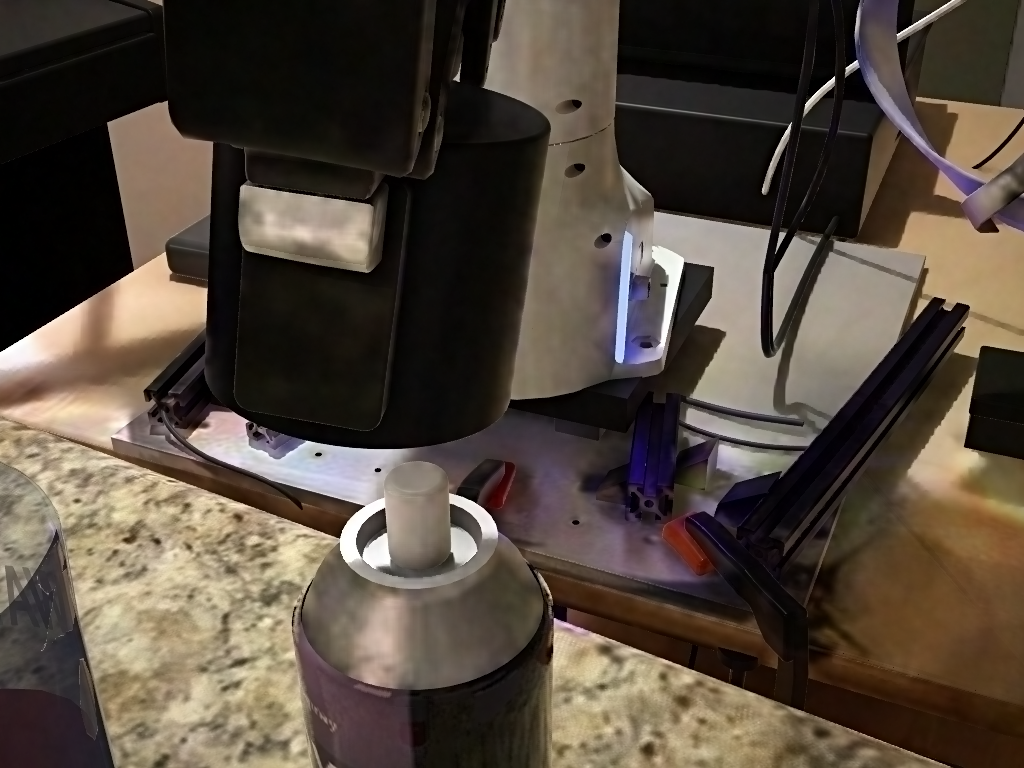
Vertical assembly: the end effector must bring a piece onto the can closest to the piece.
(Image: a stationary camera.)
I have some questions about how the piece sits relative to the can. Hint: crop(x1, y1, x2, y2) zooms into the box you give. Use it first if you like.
crop(50, 140, 510, 600)
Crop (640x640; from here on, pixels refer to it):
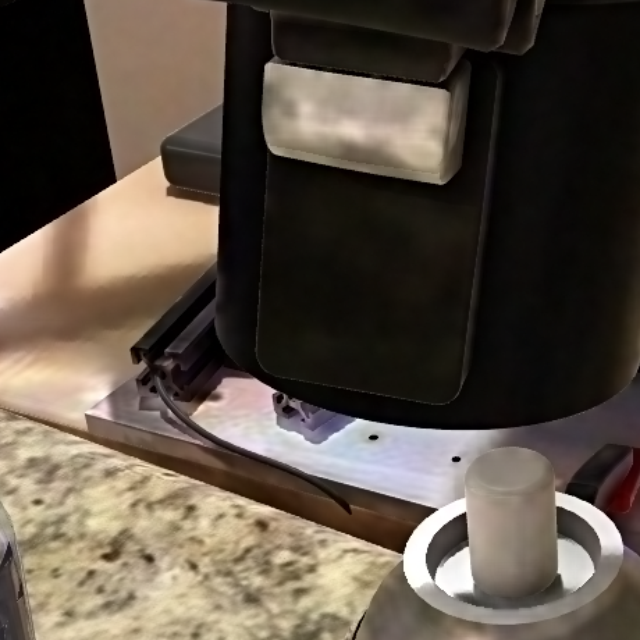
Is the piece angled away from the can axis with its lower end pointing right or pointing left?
Left
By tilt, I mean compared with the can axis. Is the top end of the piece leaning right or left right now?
Right
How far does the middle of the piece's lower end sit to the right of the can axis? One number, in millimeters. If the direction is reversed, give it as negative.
-8.5
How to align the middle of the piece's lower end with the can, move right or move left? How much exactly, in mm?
Right, 8.5 mm
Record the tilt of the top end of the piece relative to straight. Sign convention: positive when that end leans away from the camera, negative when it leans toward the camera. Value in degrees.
5.1°
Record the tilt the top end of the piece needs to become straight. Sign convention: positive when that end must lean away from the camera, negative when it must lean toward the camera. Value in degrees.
-5.1°
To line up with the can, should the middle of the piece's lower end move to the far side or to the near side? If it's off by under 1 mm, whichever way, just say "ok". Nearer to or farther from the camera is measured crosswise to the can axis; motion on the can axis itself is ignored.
Far side
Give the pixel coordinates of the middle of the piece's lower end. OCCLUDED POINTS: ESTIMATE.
(432, 331)
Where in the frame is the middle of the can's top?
(508, 468)
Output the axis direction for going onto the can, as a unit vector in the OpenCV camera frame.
[0.01, 0.86, 0.51]
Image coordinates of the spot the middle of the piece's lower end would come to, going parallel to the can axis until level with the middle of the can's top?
(445, 492)
